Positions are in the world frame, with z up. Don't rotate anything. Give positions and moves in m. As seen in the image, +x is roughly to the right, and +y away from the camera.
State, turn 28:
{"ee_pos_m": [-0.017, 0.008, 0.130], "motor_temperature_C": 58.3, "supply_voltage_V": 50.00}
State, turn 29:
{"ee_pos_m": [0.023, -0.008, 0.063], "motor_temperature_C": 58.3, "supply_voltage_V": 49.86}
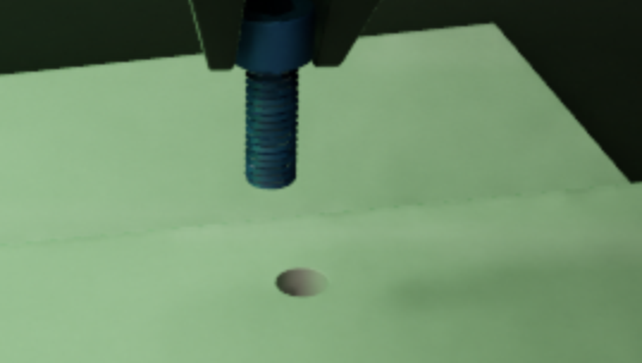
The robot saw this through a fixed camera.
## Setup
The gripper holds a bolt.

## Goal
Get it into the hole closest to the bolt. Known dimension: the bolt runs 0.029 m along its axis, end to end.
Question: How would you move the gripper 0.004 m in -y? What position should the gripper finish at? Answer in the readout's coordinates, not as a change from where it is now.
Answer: [0.023, -0.012, 0.063]
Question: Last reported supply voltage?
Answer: 49.86 V
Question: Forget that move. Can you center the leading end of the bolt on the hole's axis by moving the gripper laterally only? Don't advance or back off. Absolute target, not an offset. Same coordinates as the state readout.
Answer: [0.029, -0.004, 0.063]
